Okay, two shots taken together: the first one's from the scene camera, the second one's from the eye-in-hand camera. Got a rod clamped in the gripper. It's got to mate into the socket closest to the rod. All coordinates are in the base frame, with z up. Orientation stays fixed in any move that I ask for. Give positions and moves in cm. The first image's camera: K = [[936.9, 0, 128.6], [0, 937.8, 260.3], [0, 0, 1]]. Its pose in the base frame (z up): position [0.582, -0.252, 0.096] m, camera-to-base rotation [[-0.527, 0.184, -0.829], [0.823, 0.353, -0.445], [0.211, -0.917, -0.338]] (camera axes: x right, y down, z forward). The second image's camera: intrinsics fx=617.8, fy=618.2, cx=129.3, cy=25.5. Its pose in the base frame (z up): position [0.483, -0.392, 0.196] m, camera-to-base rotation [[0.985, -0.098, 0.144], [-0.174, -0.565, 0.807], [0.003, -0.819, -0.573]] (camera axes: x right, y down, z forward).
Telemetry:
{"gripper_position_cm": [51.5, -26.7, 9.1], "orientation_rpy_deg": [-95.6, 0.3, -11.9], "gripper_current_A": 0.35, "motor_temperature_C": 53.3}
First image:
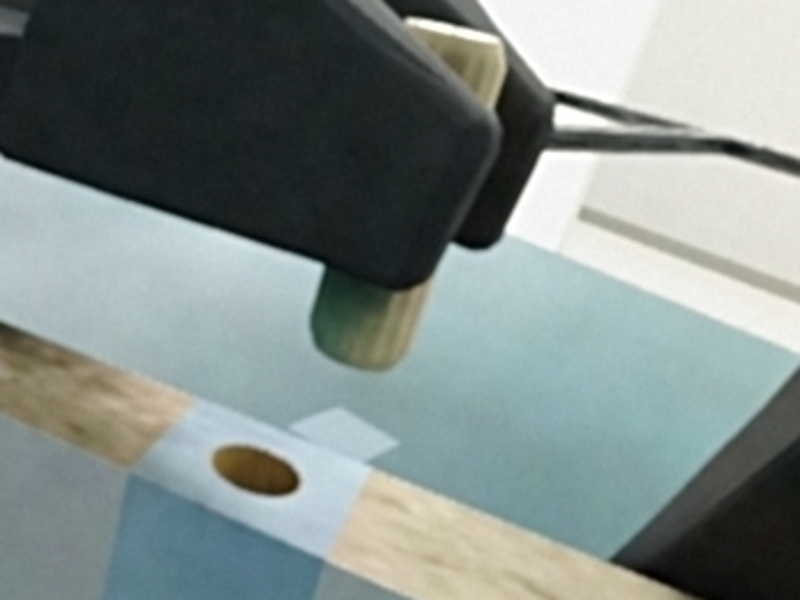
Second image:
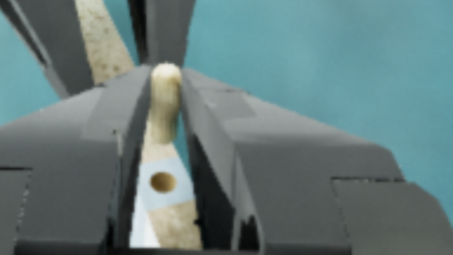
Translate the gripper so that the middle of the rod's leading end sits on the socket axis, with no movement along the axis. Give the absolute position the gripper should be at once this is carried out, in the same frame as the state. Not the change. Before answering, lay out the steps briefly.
Now at [51.5, -26.7, 9.1]
Move by [-0.1, -0.5, 0.0]
x: 51.5 - 0.1 = 51.4
y: -26.7 - 0.5 = -27.2
z: 9.1 + 0.0 = 9.1
Answer: [51.4, -27.2, 9.1]

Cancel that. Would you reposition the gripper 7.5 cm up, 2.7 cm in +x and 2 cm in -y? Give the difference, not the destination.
[2.7, -2.0, 7.5]
